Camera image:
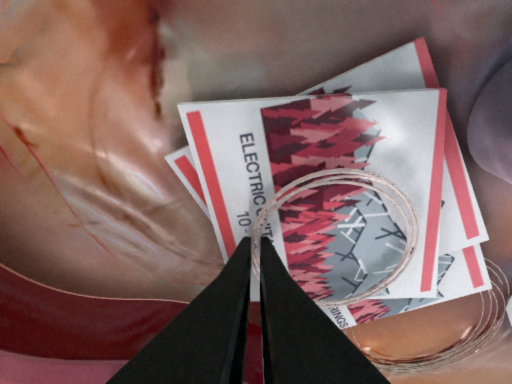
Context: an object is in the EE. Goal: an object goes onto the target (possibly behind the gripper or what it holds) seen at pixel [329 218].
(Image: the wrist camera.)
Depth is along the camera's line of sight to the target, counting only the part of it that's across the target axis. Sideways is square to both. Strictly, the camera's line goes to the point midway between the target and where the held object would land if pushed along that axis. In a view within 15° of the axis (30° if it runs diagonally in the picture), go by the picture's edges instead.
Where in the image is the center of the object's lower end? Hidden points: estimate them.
(333, 243)
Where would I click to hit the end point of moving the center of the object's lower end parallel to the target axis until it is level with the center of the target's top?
(330, 236)
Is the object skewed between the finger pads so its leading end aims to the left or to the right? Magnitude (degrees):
Unclear from this view: probably between 28 degrees left and 4 degrees right. A closer look or another angle would help.
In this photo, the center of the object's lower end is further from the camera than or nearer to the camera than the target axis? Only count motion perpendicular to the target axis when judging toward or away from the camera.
Further
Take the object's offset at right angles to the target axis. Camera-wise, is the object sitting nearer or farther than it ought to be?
farther
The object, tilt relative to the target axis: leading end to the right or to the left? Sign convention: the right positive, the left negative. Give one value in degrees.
1
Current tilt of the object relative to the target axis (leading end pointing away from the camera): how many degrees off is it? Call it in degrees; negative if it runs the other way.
1
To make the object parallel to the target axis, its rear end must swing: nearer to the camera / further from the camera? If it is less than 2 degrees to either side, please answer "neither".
neither
